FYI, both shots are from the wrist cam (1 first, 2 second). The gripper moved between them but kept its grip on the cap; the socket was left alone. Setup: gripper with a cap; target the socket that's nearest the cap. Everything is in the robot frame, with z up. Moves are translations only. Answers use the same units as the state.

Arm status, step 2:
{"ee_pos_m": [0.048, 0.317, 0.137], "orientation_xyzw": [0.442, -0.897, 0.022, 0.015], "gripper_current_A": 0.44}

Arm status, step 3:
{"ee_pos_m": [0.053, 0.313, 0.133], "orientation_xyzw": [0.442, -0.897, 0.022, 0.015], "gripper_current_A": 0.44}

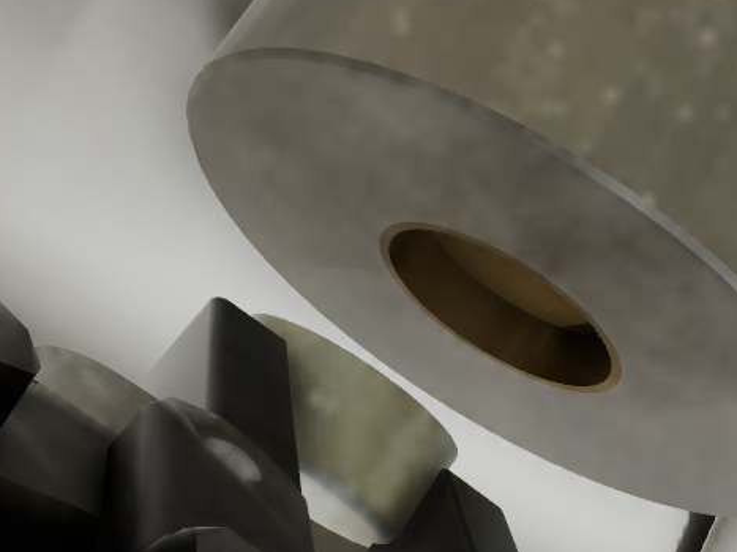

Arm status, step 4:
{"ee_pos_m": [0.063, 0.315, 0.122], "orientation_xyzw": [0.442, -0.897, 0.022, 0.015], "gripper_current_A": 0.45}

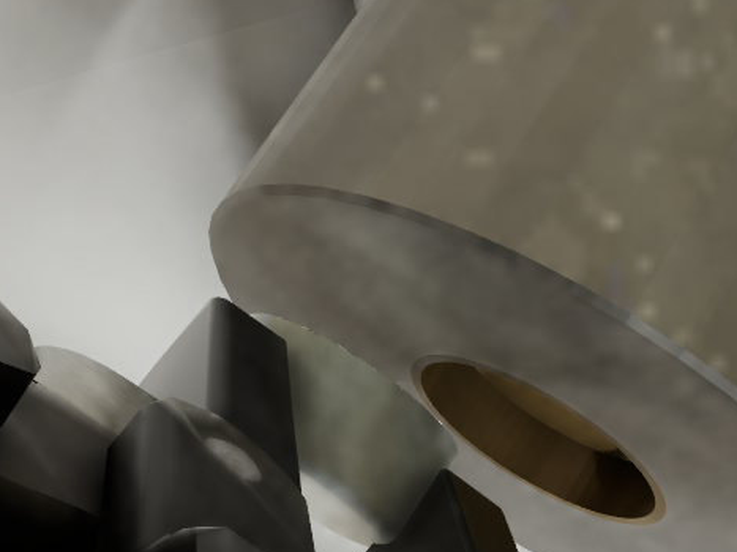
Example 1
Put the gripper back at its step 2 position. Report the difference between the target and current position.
[-0.015, 0.002, 0.015]
